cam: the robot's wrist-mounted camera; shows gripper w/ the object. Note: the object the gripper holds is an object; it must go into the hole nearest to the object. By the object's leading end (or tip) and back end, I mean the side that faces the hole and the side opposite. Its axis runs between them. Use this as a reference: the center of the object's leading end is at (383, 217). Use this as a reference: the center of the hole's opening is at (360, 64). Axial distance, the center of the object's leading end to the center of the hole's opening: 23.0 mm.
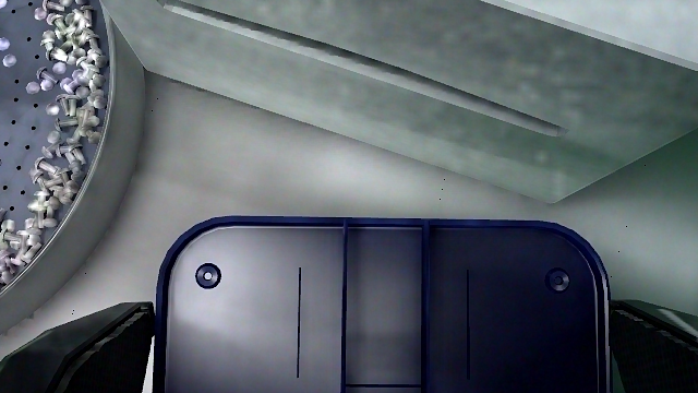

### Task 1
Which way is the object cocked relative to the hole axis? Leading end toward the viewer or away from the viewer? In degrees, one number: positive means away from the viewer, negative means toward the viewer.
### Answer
-5

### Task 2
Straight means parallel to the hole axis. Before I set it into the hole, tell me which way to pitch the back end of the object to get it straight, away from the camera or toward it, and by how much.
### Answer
Toward the camera by 5°

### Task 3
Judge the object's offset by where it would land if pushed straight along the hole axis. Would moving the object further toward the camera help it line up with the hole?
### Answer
No

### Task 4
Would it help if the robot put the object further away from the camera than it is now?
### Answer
Yes

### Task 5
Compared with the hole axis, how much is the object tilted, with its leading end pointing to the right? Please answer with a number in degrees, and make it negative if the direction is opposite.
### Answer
-18

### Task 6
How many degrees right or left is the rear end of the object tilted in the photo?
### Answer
18° right.

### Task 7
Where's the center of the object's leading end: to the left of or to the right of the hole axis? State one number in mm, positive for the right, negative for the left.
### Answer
11.3

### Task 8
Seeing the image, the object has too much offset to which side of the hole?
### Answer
The right

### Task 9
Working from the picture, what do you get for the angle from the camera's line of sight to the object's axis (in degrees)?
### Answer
86

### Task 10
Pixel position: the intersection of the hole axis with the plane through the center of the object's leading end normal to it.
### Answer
(314, 195)

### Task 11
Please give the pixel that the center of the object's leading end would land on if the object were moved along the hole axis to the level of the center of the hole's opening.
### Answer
(426, 84)
